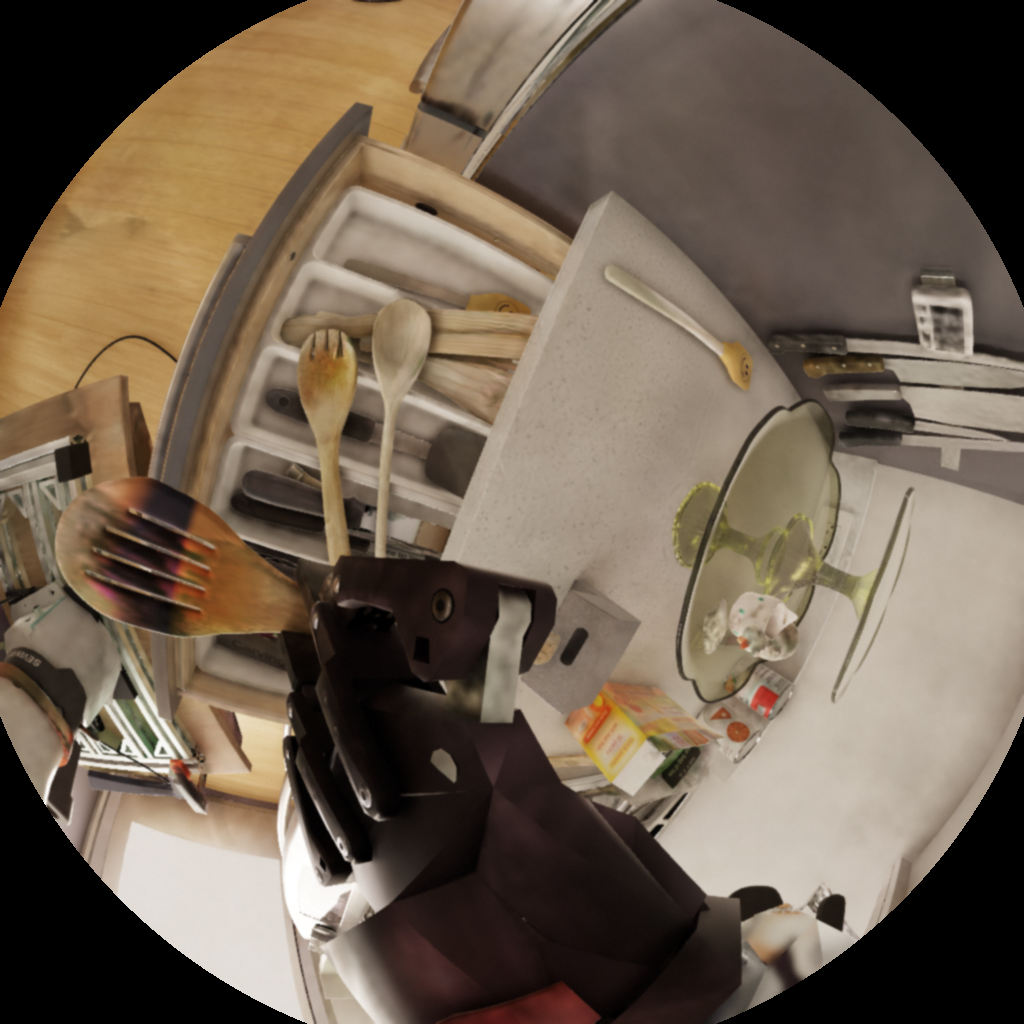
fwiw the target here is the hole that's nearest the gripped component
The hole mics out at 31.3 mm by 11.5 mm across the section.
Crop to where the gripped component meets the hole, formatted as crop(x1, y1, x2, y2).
crop(520, 580, 620, 680)
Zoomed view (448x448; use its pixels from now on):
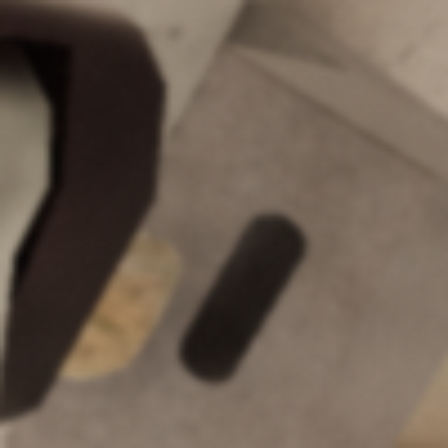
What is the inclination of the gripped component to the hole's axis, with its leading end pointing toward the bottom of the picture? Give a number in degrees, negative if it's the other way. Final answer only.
4
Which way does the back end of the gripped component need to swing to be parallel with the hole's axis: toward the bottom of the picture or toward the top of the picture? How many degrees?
Down, 4 deg
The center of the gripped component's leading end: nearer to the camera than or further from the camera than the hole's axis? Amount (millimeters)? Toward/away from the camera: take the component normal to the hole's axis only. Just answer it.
Further, 7.7 mm
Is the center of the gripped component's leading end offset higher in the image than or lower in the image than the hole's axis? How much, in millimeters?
Lower, 1.1 mm
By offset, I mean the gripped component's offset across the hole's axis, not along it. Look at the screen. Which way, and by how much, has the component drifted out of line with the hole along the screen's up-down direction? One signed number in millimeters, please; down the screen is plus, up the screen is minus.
+1.1 mm
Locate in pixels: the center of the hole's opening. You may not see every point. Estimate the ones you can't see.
(241, 299)
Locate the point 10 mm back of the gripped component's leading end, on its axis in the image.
(114, 306)
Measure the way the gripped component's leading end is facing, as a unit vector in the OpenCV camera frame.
[0.68, 0.32, 0.66]
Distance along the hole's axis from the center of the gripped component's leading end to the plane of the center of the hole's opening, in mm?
14.7 mm
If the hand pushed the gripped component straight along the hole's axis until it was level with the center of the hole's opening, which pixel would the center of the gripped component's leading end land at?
(199, 308)
